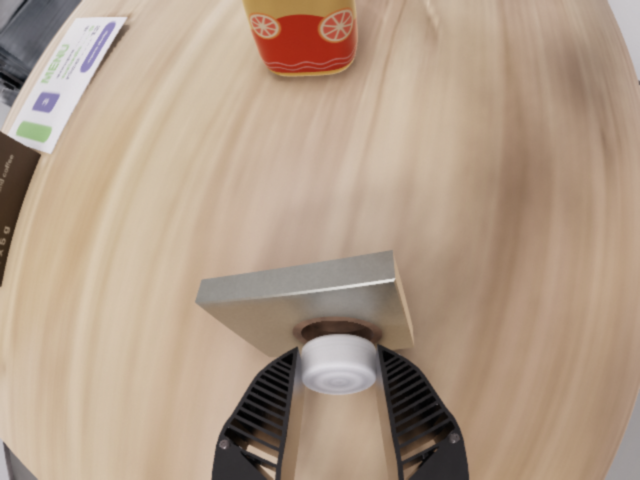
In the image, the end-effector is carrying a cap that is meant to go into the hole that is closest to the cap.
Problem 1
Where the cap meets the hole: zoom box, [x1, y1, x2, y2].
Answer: [260, 260, 420, 420]
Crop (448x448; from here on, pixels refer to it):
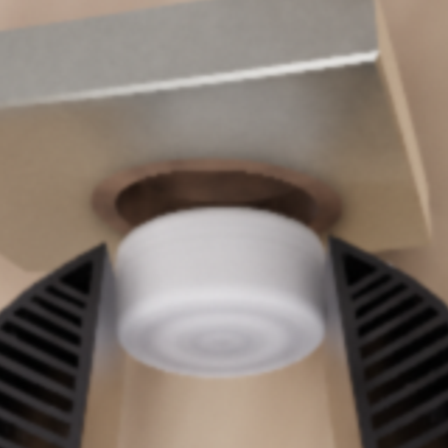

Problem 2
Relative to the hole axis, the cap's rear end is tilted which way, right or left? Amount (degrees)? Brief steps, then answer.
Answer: Leading end at [220, 261]
10 mm back along its center line: [221, 320]
If it were straight, that would be at [217, 324]
The difference has a component of 3.1 px right
At about 6.92 px/mm, that's 3.1 / 6.92 = 0.4 mm
Its rear end leans asin(0.4 / 10) = 2° that way, so its leading end points left
Final answer: Right, 2°

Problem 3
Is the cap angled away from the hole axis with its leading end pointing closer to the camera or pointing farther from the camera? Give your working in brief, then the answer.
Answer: Leading end at [220, 261]
10 mm back along its center line: [221, 320]
If it were straight, that would be at [217, 324]
The difference has a component of 3.2 px closer to the camera
At about 1.71 px/mm, that's 3.2 / 1.71 = 1.9 mm
Its rear end leans asin(1.9 / 10) = 11° that way, so its leading end points farther from the camera
Final answer: Farther
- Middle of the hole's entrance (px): [216, 211]
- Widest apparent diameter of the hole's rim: 203 px
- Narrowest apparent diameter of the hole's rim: 75 px
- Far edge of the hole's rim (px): [215, 245]
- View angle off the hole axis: 68°
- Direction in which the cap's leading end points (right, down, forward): [0.02, -0.64, 0.77]
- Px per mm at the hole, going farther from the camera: 2.3
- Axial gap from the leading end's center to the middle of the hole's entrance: 9.2 mm
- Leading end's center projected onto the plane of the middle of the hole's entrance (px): [222, 205]
